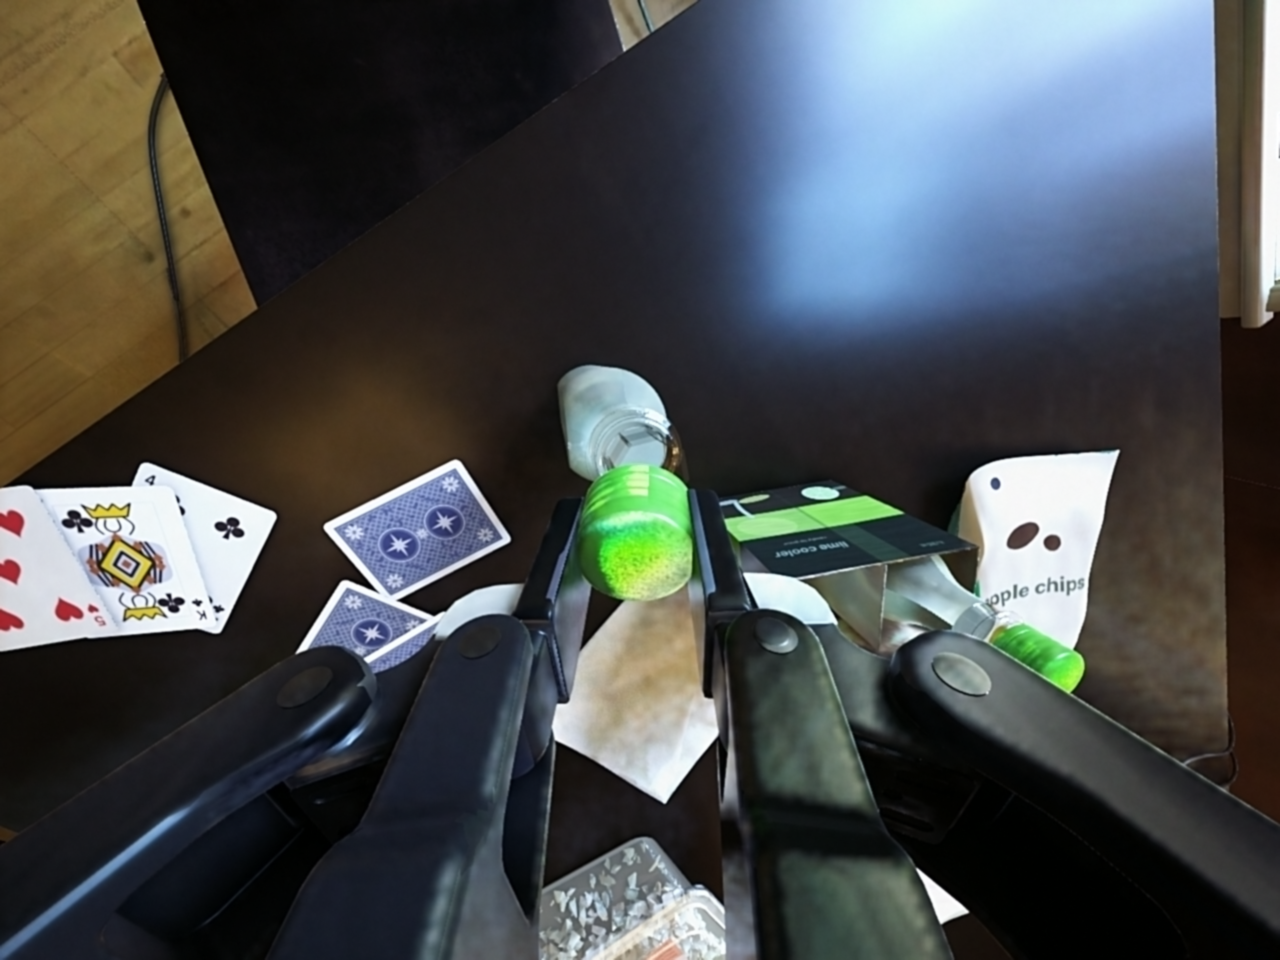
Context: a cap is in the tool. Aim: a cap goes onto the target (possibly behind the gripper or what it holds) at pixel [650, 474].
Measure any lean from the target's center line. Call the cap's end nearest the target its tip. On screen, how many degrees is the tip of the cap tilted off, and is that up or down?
16°, up

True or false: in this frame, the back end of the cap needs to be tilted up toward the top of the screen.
True

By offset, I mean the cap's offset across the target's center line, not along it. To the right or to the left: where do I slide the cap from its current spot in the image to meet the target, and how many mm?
To the right, 4.4 mm

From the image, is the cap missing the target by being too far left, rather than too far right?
Yes

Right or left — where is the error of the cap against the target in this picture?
Left

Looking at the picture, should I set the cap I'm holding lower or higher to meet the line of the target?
higher

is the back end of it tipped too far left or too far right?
left

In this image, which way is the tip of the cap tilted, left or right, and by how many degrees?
Right, 14 degrees

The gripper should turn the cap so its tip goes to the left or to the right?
So the tip goes to the left.
